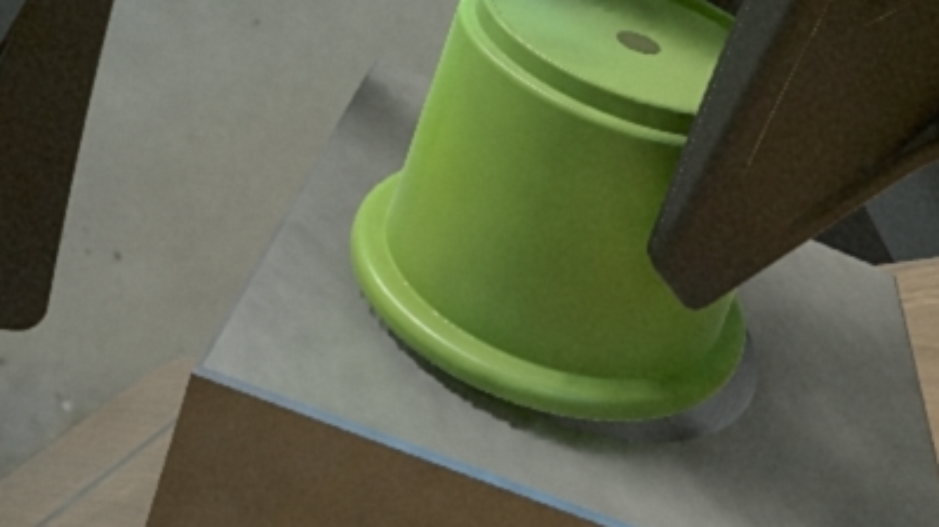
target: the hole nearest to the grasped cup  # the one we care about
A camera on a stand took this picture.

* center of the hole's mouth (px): [575, 294]
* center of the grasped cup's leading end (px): [550, 285]
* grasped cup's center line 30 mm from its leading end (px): [627, 73]
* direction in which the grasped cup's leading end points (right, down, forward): [-0.31, 0.78, 0.54]
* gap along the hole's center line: 2.3 mm
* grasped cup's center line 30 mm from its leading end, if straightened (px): [649, 82]
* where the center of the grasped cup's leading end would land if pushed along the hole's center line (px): [543, 298]

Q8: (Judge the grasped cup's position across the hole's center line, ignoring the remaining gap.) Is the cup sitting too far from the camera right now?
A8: No
